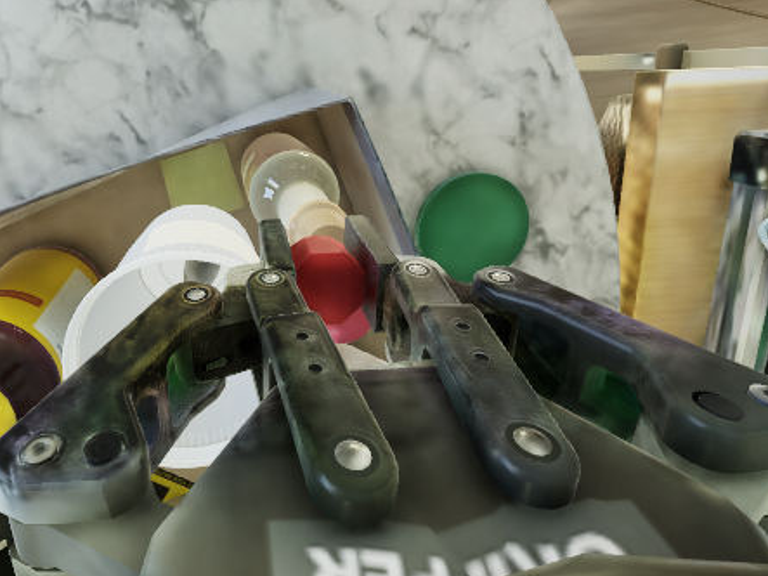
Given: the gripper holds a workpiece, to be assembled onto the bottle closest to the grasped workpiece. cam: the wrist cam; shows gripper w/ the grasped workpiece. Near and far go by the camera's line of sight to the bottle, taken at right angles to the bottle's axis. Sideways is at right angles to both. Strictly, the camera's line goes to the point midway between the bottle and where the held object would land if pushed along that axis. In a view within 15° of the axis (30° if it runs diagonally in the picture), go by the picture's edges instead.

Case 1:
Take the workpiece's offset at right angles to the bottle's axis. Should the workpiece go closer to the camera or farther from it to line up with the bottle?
Farther

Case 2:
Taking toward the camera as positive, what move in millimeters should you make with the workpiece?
-8 mm

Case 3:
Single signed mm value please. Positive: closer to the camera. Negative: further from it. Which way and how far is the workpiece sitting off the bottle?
8

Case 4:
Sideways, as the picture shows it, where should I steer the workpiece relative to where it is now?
Further right

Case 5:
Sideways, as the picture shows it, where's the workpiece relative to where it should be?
Too far left
